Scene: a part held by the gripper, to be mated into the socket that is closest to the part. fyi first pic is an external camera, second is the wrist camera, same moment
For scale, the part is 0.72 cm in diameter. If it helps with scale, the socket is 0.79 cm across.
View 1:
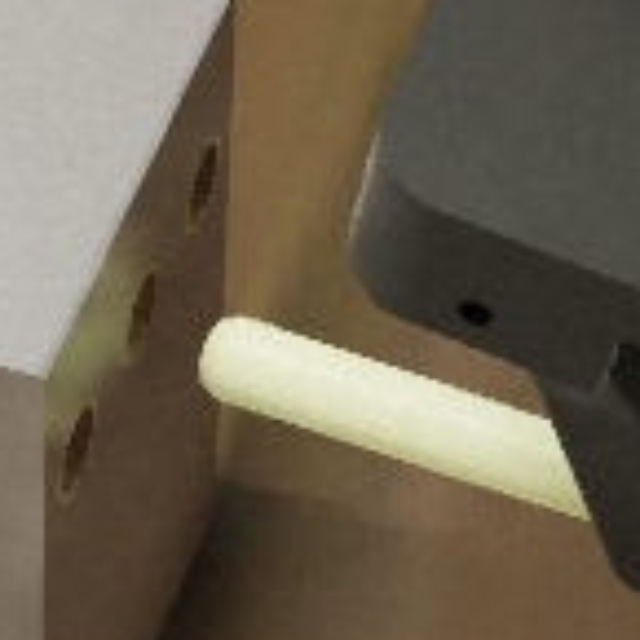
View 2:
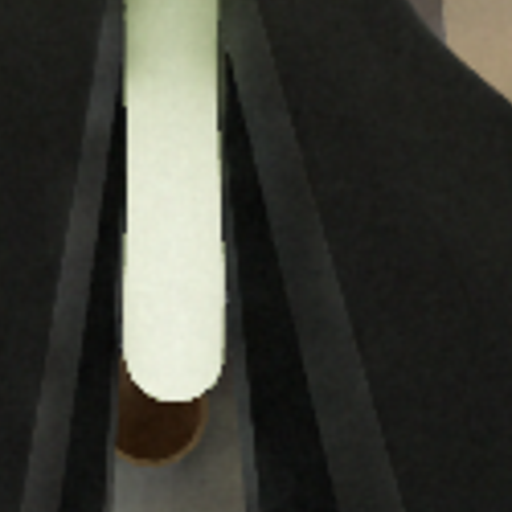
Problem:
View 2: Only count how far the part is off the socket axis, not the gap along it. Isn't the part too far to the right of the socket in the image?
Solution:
Yes

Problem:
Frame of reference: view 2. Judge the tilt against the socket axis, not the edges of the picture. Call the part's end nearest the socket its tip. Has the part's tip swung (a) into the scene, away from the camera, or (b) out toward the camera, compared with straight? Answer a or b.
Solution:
b

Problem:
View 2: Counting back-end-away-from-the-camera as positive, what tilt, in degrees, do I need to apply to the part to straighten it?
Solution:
-4 degrees
